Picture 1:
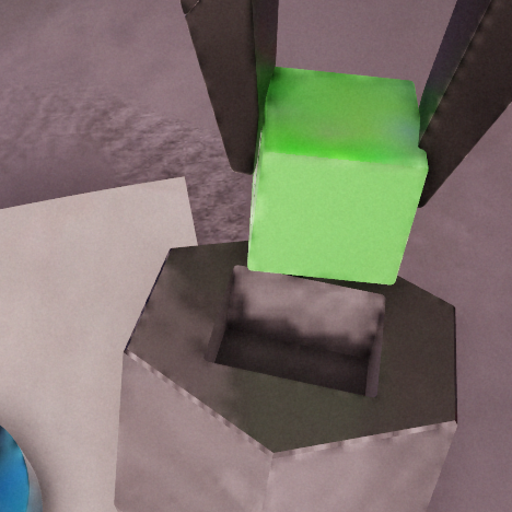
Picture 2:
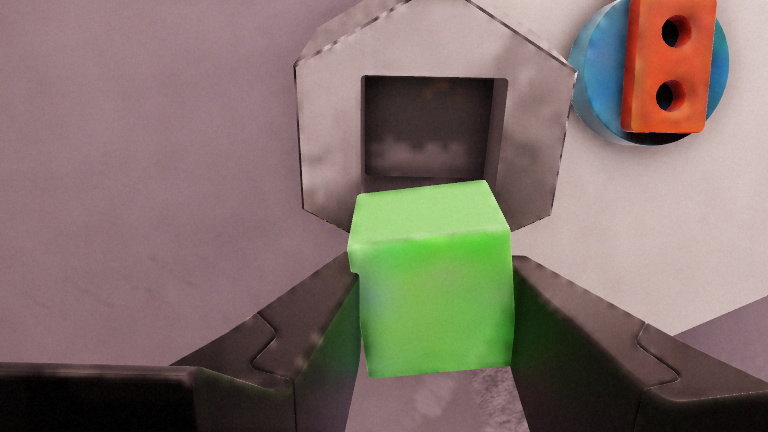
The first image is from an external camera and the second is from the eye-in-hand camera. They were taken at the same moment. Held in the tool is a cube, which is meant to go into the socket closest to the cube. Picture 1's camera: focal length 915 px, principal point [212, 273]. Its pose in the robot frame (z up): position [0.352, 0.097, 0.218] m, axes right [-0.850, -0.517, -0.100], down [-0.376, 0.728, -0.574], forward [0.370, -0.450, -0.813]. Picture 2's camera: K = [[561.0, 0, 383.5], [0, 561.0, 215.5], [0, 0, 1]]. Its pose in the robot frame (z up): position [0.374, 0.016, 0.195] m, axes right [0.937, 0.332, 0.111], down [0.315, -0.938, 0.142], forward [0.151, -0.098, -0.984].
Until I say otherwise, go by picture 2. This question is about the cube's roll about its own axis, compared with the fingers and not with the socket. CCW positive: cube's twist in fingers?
+8.2°
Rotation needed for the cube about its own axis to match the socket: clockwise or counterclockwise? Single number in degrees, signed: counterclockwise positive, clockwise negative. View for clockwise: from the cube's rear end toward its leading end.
-8.4
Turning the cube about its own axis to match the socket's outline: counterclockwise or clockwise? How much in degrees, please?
Clockwise, 8.4°
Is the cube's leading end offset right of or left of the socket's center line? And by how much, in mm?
Left, 3 mm
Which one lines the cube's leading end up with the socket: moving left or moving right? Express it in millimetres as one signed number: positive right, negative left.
+3
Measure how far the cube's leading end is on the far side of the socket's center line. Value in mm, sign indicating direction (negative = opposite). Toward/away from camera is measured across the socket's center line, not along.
+19
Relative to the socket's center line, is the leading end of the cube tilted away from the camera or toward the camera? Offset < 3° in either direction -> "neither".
Away
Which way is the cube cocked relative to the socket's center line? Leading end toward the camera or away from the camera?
Away
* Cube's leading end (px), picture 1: [319, 231]
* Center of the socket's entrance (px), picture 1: [300, 325]
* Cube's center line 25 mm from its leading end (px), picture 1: [342, 123]
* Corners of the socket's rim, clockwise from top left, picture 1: [234, 264], [386, 295], [377, 398], [202, 360]
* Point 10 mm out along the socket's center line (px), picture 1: [309, 281]
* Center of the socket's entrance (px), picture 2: [430, 145]
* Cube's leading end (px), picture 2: [427, 244]
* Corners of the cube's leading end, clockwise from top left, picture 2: [356, 193], [486, 178], [493, 293], [373, 305]
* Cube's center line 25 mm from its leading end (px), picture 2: [434, 302]
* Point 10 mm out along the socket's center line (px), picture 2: [433, 165]
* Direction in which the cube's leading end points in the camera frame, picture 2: [0.02, -0.36, 0.93]
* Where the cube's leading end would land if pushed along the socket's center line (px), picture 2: [425, 225]
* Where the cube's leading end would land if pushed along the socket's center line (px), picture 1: [312, 266]
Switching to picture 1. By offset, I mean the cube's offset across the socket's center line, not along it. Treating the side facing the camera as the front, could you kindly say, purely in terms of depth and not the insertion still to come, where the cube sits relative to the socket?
Behind it
